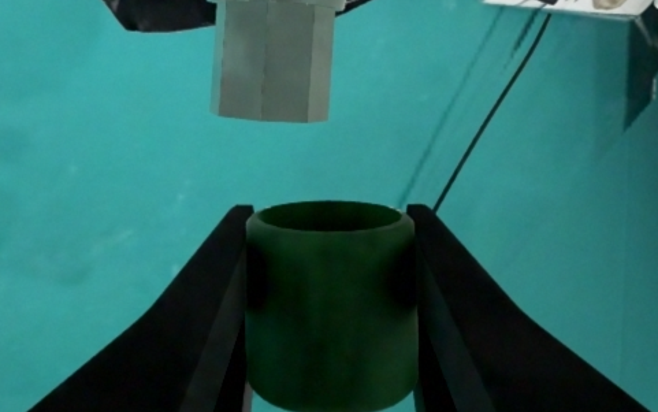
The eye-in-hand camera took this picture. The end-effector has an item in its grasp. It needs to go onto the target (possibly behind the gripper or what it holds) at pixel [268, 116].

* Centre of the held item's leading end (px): (329, 214)
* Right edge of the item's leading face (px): (414, 213)
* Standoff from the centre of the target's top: 11.5 mm
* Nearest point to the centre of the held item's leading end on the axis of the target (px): (263, 193)
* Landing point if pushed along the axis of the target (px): (334, 128)
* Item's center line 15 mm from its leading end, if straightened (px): (322, 328)

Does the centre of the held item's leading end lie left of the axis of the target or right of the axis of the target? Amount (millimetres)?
Right, 9.6 mm

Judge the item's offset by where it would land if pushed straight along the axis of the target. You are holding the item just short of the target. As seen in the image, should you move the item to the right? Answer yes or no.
No

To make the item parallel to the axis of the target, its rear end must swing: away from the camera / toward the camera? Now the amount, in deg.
0 deg

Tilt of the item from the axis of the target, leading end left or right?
Left

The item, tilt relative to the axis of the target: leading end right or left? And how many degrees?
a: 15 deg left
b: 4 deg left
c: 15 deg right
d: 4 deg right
b

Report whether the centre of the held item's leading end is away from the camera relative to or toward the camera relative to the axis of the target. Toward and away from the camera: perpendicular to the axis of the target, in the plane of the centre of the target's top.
Toward
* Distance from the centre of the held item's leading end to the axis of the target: 15.0 mm
